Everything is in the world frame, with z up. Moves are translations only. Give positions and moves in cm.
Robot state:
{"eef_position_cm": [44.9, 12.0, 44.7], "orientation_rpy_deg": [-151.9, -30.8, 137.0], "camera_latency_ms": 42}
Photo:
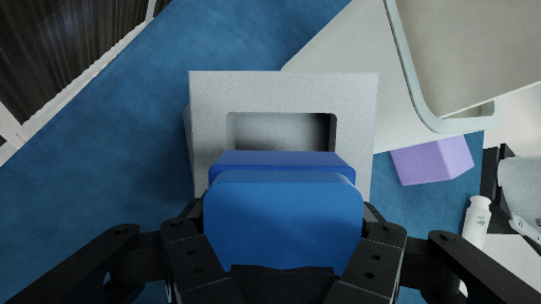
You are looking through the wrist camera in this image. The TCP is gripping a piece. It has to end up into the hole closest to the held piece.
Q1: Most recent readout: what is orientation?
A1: [-151.9, -30.8, 137.0]
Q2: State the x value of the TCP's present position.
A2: 44.9 cm
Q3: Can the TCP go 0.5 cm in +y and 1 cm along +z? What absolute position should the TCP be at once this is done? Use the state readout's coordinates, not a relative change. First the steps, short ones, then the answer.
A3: Now at [44.9, 12.0, 44.7]
Move by [0.0, 0.5, 1.0]
x: 44.9 + 0.0 = 44.9
y: 12.0 + 0.5 = 12.5
z: 44.7 + 1.0 = 45.7
Answer: [44.9, 12.5, 45.7]
